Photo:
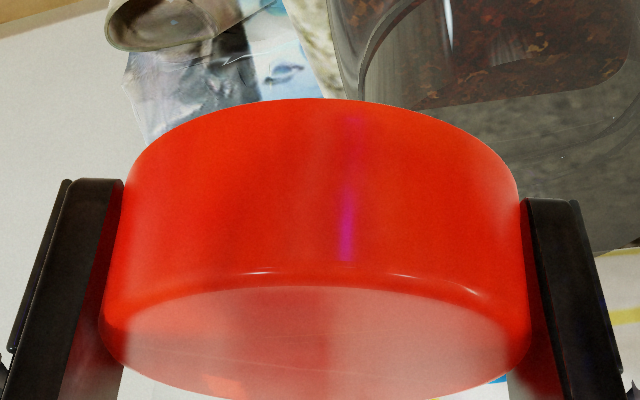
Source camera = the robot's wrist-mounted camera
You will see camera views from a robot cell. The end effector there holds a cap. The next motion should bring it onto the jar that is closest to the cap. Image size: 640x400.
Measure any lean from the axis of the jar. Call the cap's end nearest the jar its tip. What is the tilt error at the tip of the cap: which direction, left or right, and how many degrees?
Right, 2°
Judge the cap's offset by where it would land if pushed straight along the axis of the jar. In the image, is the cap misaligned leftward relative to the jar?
Yes
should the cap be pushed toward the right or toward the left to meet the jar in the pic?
toward the right
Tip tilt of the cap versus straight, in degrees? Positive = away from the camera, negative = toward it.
-9°
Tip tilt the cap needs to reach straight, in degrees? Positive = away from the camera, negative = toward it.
+9°
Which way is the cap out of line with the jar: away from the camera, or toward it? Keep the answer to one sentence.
It is out of line toward the camera.
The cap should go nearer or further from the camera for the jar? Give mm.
Further, 5.6 mm.
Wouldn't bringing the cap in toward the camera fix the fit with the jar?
No
